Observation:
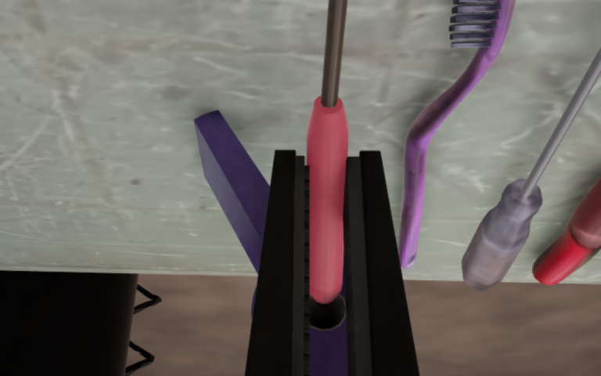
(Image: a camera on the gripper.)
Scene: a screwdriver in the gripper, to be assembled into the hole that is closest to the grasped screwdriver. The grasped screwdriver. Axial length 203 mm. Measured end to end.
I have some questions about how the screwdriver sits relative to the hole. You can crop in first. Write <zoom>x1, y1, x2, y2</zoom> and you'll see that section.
<zoom>280, 230, 420, 370</zoom>
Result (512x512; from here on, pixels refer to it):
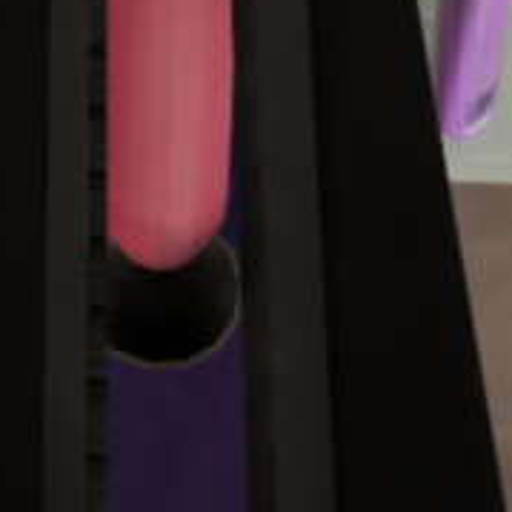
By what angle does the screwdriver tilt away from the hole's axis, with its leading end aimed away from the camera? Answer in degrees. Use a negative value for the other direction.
-10
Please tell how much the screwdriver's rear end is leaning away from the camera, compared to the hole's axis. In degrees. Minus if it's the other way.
+10
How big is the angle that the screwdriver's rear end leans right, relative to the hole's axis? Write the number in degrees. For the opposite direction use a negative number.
-2
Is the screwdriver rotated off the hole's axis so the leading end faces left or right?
Right
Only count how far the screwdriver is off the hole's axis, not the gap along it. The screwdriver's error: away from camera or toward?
Away from the camera.
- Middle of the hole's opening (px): [158, 287]
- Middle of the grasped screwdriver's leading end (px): [160, 231]
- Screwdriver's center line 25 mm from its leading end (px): [172, 38]
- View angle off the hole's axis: 21°
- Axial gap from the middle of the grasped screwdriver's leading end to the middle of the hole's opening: 2.0 mm
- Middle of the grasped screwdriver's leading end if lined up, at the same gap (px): [160, 278]
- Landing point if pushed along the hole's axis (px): [159, 241]
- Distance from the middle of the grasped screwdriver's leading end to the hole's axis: 3.8 mm
